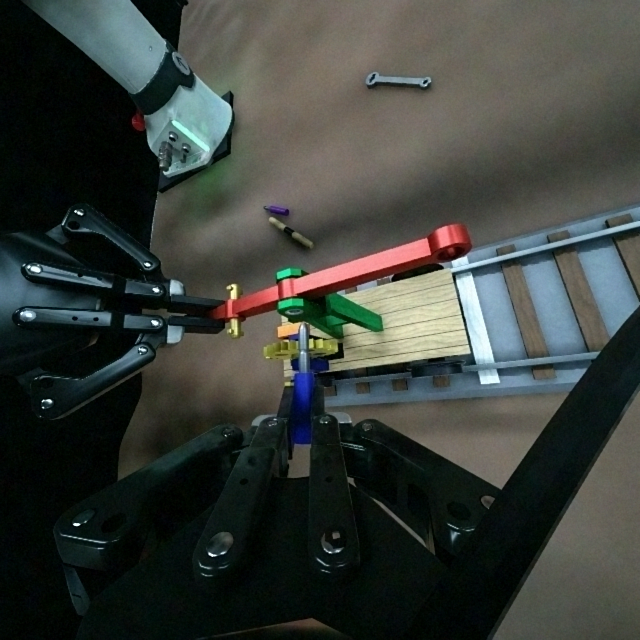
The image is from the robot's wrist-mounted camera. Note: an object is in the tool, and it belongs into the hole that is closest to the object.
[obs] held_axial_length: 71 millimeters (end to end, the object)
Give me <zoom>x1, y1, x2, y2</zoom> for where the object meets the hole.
<zoom>240, 290, 340, 390</zoom>
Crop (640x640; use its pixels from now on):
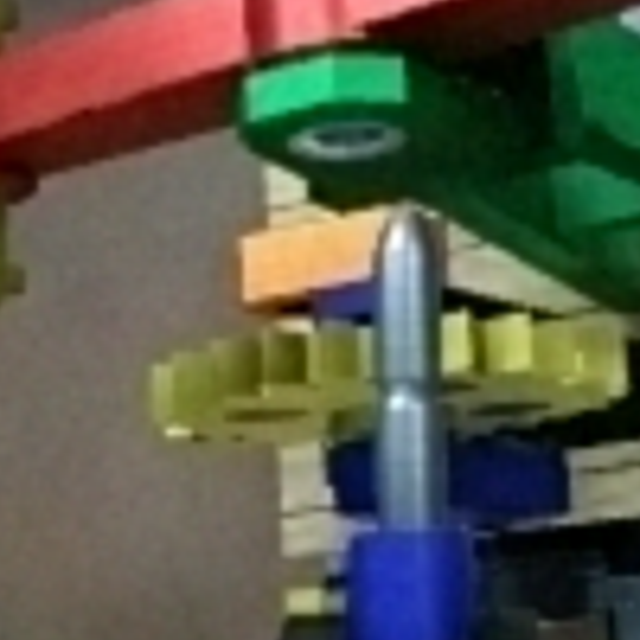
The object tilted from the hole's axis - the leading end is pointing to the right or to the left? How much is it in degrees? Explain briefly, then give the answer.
Leading end at (405,220)
30 mm back along its center line: (411,518)
If it were straight, that would be at (427,516)
The difference has a component of 16.1 px to the left
At about 10.25 px/mm, that's 16.1 / 10.25 = 1.6 mm
Its rear end leans asin(1.6 / 30) = 3° that way, so its leading end points to the right
=> 3° right
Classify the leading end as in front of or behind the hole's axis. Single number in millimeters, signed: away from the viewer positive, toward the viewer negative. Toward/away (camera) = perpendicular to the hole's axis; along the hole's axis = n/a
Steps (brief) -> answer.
Leading end at (405,220), hole at (347,140)
Gap along the axis ≈ 8.2 mm
Pushed straight in, it lands at (399,144)
Its miss has a component of 7.9 px away from the viewer
Scale that way ≈ 2.95 px/mm
Offset = 7.9 / 2.95 = 2.7 mm
=> +2.7
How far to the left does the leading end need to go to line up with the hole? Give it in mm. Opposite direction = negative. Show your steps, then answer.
Leading end at (405,220), hole at (347,140)
Gap along the axis ≈ 8.2 mm
Pushed straight in, it lands at (399,144)
Its miss has a component of 52.4 px to the right
Scale that way ≈ 9.75 px/mm
Offset = 52.4 / 9.75 = 5.4 mm
=> +5.4
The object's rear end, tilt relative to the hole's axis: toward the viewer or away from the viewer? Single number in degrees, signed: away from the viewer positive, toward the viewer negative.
+1
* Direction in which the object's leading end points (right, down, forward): [-0.03, -0.97, 0.25]
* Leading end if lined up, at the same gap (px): (352,217)
